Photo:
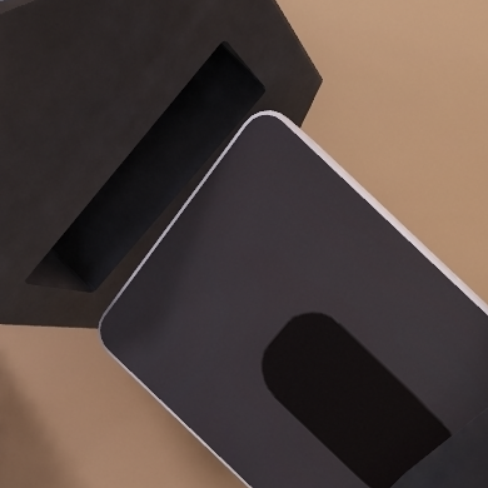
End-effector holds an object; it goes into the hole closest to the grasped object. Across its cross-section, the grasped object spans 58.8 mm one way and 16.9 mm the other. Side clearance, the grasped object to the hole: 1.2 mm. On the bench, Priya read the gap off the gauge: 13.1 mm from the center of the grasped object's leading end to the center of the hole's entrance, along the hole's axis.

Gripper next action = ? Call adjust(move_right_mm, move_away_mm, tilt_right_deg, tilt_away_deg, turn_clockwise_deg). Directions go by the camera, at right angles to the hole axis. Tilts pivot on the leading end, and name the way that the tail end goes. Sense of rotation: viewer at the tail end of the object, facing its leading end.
adjust(0.3, -0.3, -2, -3, 5)
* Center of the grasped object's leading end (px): [192, 227]
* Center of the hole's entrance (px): [150, 182]
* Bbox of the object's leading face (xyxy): [90, 103, 290, 327]
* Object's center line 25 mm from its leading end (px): [279, 310]
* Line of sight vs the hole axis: 55°
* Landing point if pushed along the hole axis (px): [150, 183]
